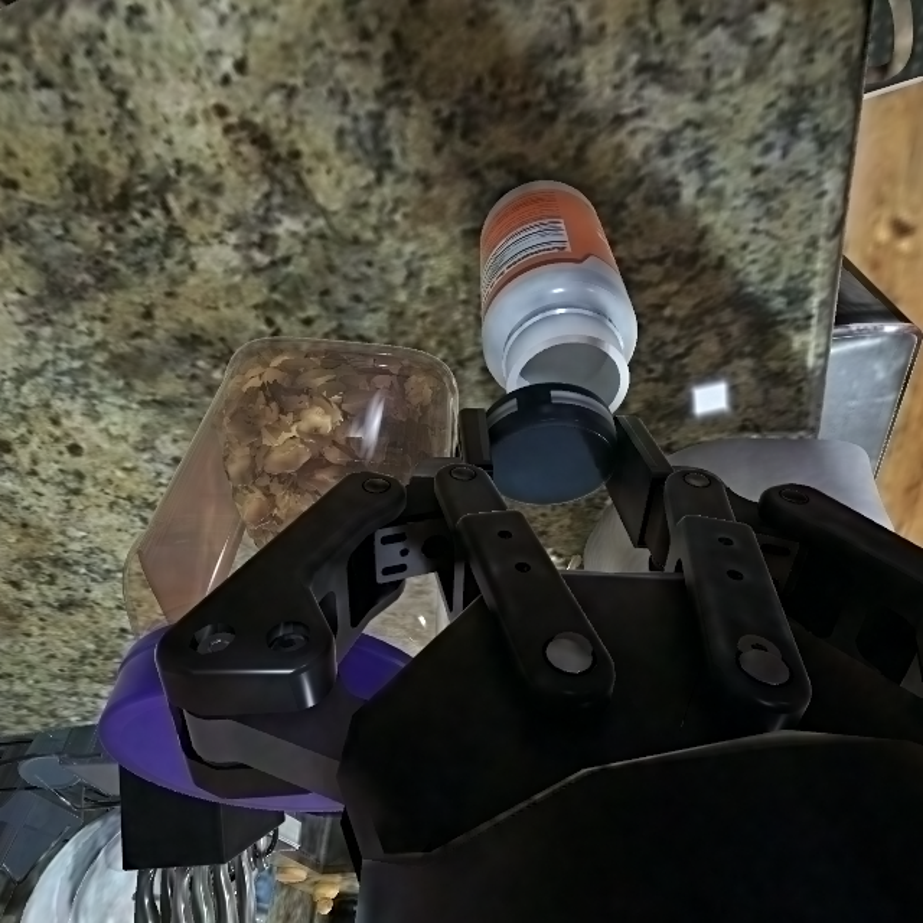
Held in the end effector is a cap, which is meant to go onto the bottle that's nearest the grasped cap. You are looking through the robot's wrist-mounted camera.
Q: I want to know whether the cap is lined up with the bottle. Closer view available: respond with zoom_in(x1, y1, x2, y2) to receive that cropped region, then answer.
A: zoom_in(380, 250, 700, 570)
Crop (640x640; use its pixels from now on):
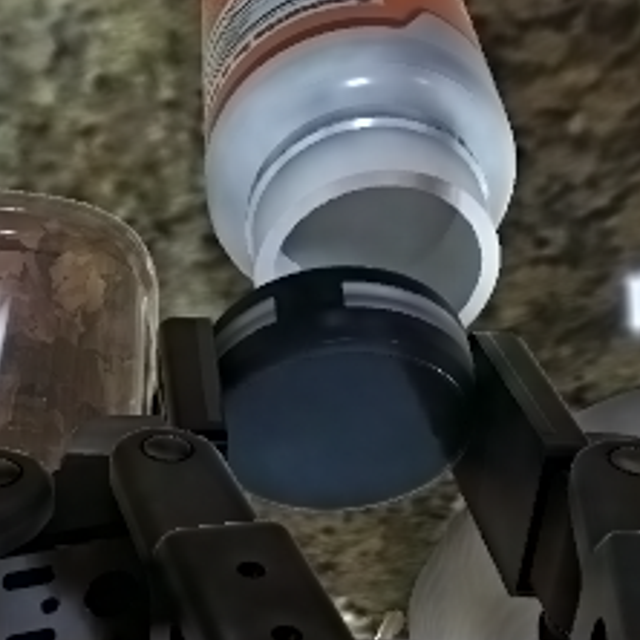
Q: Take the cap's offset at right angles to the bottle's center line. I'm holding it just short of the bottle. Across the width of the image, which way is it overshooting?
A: To the left.
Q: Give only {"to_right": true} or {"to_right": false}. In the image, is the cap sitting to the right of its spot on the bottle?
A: {"to_right": false}
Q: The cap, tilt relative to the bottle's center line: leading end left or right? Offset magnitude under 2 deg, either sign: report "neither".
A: neither
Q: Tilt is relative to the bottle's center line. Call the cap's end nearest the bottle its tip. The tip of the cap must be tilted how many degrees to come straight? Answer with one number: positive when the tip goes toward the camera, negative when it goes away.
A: -7°
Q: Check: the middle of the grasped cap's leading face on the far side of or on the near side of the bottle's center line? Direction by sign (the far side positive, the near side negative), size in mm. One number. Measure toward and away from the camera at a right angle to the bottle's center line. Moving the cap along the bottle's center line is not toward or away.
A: 5.1
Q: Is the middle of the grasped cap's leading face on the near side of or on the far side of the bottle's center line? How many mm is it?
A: 5.1 mm to the far side
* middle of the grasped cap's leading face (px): (331, 361)
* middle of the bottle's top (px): (376, 274)
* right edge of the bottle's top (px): (500, 252)
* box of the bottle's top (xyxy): [254, 169, 500, 366]
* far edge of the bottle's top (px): (388, 364)
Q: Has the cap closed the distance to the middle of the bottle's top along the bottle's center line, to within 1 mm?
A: no
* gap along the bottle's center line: 11.9 mm
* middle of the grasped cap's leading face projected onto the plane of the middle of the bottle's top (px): (324, 310)
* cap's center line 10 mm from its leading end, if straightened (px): (337, 408)
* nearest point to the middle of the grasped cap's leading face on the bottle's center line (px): (385, 325)
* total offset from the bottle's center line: 9.8 mm
